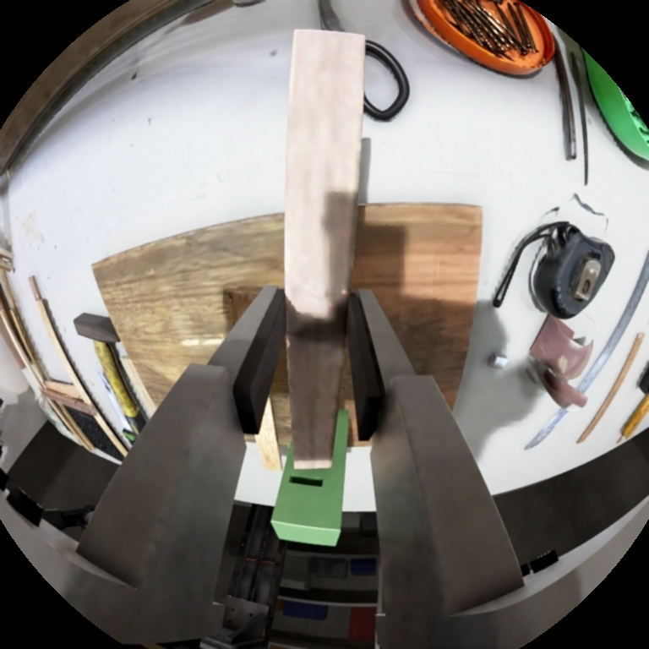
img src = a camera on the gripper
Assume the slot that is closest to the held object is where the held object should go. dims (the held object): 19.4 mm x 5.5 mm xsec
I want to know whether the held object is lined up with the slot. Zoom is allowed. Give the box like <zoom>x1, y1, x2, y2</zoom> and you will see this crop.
<zoom>240, 400, 380, 540</zoom>
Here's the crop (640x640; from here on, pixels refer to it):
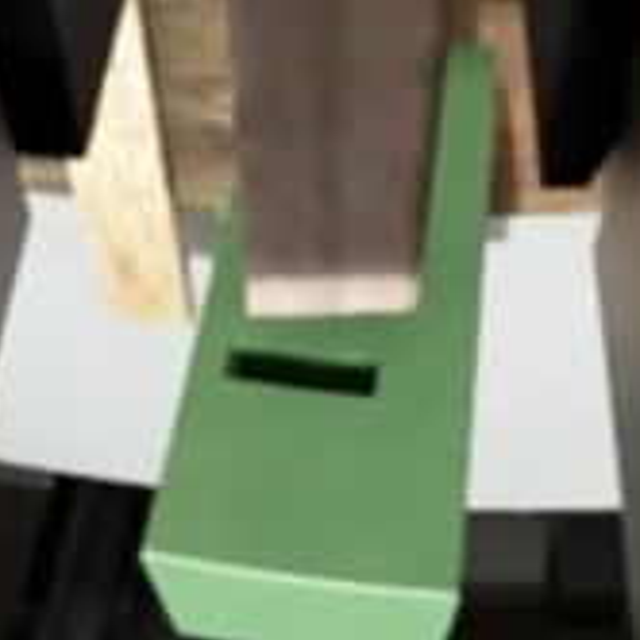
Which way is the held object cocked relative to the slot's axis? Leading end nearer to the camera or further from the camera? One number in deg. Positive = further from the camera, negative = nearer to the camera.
-1
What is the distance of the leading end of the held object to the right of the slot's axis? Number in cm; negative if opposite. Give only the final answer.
0.4
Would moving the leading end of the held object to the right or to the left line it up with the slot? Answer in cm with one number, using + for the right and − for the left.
-0.4
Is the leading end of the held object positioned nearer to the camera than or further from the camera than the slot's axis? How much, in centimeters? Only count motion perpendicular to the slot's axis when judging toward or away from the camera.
nearer, 0.2 cm
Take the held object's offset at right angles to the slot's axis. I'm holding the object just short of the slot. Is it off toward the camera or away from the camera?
It's off toward the camera.
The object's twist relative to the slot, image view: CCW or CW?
CCW
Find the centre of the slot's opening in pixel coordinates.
(301, 368)
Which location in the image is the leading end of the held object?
(332, 295)
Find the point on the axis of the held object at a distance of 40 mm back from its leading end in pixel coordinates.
(337, 79)
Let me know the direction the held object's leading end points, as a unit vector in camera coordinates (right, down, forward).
[-0.04, 0.88, 0.48]
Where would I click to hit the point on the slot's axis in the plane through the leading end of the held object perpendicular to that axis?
(297, 280)
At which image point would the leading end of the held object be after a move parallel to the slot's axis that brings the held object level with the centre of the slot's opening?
(332, 382)
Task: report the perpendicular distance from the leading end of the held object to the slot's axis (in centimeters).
0.5 cm
